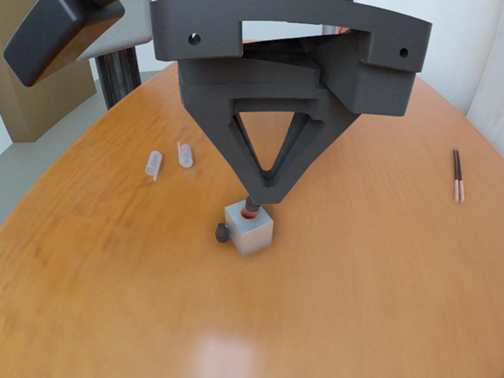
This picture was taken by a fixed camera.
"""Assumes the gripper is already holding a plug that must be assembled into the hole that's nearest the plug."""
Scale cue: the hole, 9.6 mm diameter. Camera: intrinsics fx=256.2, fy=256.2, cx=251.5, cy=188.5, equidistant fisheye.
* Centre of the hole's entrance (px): (249, 213)
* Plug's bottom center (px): (252, 208)
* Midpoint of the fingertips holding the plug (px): (266, 199)
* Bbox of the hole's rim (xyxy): [241, 207, 257, 219]
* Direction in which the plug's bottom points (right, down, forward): [-0.17, 0.74, 0.65]
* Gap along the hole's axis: 4 mm
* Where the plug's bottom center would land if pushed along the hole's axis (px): (252, 212)
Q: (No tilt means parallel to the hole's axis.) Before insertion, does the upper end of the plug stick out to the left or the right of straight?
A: right
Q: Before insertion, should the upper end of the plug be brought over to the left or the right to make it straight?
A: left
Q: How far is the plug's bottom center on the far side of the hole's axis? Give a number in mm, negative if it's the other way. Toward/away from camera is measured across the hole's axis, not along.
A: 0
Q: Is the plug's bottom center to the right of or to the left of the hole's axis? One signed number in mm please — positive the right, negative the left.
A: 2
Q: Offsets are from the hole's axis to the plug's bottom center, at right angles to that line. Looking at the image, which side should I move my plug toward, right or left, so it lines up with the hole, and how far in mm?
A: Left, 2 mm
